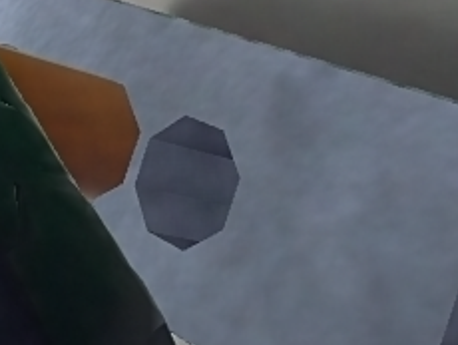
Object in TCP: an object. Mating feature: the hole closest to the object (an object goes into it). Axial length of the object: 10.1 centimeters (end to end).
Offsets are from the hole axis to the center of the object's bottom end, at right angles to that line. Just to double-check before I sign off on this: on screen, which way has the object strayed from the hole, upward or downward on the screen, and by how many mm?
Upward, 2.6 mm
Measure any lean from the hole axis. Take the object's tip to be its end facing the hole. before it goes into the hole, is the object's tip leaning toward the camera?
no
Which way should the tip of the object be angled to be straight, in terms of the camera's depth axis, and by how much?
Toward the camera, 8°
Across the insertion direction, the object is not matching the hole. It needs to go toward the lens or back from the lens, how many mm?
Back from the lens, 9.9 mm.
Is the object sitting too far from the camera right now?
No
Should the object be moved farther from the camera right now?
Yes
